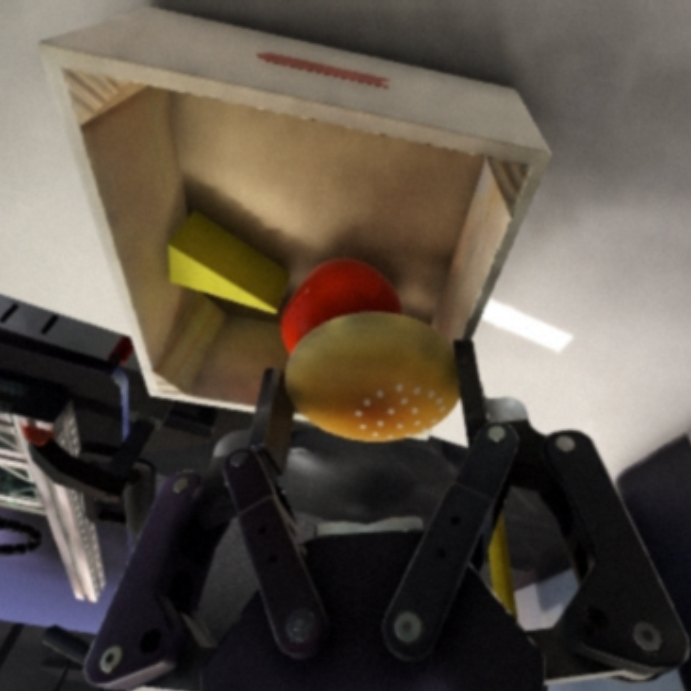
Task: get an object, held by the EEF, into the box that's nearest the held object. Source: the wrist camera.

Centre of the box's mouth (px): (297, 306)
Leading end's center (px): (374, 374)
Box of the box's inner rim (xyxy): [60, 65, 533, 433]
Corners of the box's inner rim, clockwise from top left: (60, 65), (533, 166), (422, 433), (156, 391)
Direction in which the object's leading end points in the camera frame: [-0.01, -0.76, 0.65]
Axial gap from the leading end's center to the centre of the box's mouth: 3.4 mm
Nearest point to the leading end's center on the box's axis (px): (295, 312)
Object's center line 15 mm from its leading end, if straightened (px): (371, 402)
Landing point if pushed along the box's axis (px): (375, 368)
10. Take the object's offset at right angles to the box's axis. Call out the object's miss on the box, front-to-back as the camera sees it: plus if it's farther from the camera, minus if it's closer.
+23.0 mm
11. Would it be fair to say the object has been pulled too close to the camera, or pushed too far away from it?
pushed
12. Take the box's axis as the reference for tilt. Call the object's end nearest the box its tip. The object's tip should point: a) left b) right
b
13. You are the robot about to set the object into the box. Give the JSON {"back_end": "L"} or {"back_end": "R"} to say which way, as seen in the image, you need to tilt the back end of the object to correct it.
{"back_end": "L"}
